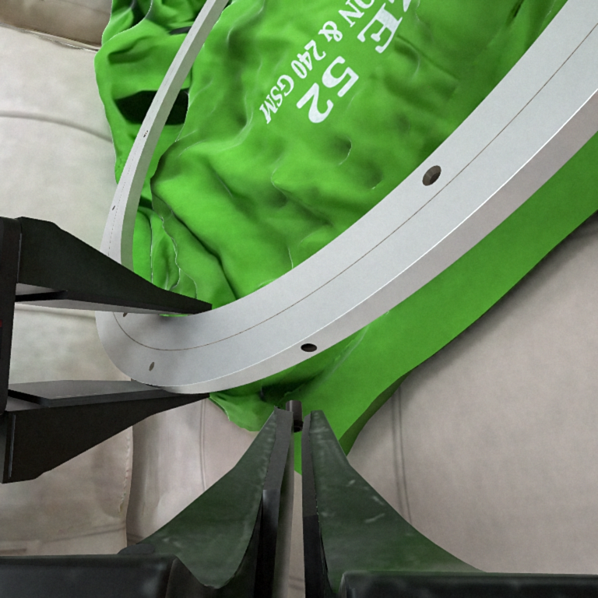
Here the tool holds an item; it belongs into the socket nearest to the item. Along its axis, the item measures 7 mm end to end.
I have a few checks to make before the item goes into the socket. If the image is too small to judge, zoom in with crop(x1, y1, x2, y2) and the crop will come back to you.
crop(220, 310, 370, 460)
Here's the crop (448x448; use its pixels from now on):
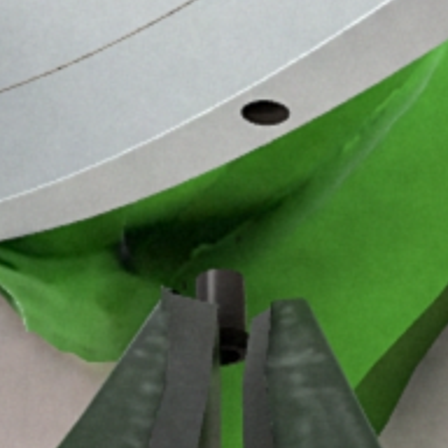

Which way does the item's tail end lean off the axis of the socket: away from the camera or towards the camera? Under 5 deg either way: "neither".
neither

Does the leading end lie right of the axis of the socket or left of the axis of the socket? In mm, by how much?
left, 3 mm

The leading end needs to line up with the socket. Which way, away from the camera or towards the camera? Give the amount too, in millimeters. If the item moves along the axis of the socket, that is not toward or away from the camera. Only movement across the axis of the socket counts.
towards, 2 mm

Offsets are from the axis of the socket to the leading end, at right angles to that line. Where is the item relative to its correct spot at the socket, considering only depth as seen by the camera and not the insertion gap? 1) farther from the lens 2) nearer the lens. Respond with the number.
1

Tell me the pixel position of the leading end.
[220, 279]

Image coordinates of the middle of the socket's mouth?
[265, 113]

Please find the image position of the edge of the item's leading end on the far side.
[220, 290]

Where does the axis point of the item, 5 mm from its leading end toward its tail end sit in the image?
[222, 333]

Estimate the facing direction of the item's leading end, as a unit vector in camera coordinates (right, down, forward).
[-0.04, -0.81, 0.59]

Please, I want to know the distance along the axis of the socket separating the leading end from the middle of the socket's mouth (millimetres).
16 mm

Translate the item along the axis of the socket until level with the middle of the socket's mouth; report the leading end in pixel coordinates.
[228, 121]

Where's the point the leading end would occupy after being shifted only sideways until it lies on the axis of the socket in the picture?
[259, 272]
